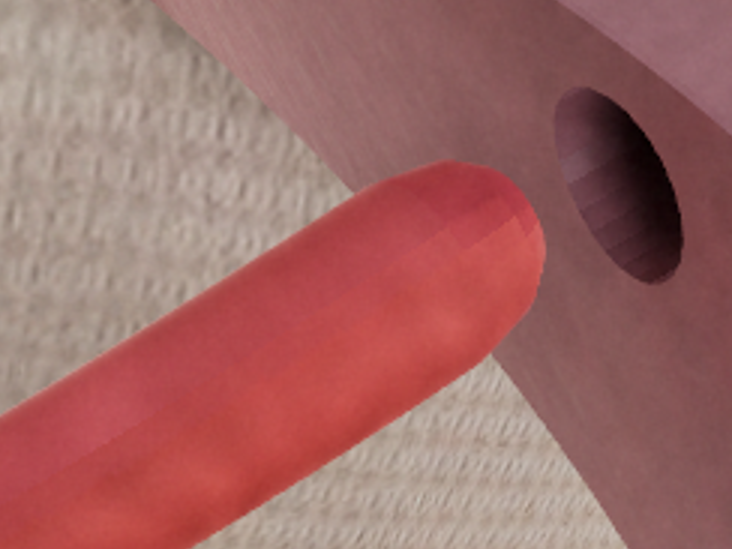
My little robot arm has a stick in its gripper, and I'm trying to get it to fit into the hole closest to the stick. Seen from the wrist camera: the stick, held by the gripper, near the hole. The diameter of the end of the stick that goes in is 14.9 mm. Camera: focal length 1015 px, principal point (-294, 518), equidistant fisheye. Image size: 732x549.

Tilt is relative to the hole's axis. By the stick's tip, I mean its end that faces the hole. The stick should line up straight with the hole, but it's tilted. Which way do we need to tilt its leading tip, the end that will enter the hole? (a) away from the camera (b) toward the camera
b

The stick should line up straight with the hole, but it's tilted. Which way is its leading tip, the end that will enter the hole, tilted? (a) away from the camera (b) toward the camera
a

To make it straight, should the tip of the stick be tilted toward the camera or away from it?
The tip should be tilted 11.0° toward the camera.

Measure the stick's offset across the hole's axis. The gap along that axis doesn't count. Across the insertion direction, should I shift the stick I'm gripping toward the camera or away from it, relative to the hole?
I should shift it toward the camera.

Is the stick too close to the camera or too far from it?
Too far

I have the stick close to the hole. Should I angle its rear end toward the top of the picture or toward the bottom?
Top

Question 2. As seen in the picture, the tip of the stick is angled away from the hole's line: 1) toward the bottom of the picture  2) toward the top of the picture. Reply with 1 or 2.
2

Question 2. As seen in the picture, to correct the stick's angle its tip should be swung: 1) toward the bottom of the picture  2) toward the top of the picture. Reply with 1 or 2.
1

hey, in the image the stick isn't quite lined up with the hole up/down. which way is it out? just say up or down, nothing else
up

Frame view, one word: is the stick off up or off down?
up
